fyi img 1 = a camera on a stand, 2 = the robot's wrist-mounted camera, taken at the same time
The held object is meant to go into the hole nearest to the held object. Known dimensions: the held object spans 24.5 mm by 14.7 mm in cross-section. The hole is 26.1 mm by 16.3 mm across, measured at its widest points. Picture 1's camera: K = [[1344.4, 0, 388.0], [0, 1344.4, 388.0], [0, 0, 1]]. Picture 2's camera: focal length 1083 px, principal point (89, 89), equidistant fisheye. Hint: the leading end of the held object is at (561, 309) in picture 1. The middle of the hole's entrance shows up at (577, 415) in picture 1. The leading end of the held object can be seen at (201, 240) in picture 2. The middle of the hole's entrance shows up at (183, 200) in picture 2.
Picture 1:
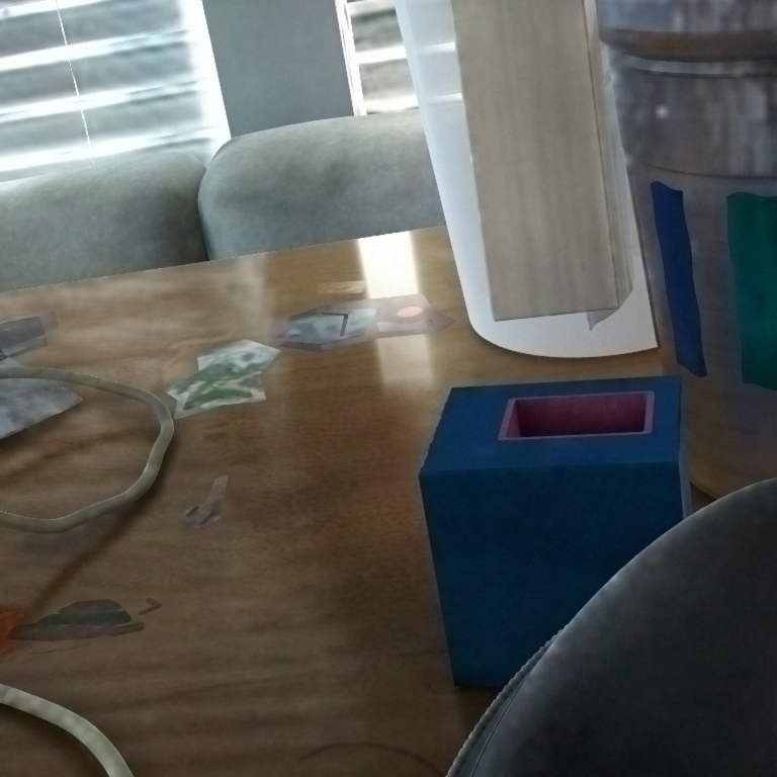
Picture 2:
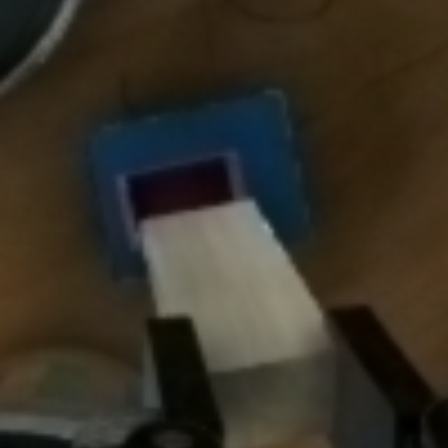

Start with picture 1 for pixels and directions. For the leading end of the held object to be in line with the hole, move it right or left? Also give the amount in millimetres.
0.6 mm right

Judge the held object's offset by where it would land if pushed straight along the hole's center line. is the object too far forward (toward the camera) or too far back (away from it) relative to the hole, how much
too far back, 7.9 mm

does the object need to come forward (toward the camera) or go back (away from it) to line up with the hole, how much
forward, 7.9 mm

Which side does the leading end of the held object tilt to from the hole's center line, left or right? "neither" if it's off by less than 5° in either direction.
neither

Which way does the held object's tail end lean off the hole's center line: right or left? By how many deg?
1° left

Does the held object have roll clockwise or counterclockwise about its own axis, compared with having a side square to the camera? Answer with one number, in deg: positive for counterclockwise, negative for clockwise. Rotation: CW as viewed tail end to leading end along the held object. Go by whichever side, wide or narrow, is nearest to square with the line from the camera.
-11

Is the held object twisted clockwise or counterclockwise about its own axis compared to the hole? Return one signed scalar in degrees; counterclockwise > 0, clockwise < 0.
-3

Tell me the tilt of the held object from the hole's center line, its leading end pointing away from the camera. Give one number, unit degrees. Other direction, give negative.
-14

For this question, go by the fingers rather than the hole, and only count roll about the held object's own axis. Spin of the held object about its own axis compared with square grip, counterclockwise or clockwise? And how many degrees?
8° counterclockwise

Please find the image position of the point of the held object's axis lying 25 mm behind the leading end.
(545, 179)

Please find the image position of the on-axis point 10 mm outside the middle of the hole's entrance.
(571, 368)

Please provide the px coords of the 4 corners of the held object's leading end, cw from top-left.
(491, 322), (507, 310), (630, 296), (620, 308)

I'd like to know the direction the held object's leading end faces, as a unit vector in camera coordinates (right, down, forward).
[0.15, 0.97, 0.18]

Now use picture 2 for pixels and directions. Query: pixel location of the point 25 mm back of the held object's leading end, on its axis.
(219, 283)

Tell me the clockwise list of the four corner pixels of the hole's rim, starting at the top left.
(121, 177), (231, 154), (245, 222), (135, 246)

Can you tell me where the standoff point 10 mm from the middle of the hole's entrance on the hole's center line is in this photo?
(184, 203)

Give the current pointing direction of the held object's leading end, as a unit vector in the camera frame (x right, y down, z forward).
[-0.04, -0.20, 0.98]

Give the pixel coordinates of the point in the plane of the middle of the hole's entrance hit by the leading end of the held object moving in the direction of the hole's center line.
(197, 231)

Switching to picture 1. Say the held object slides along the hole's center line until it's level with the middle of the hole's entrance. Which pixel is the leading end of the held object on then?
(572, 397)
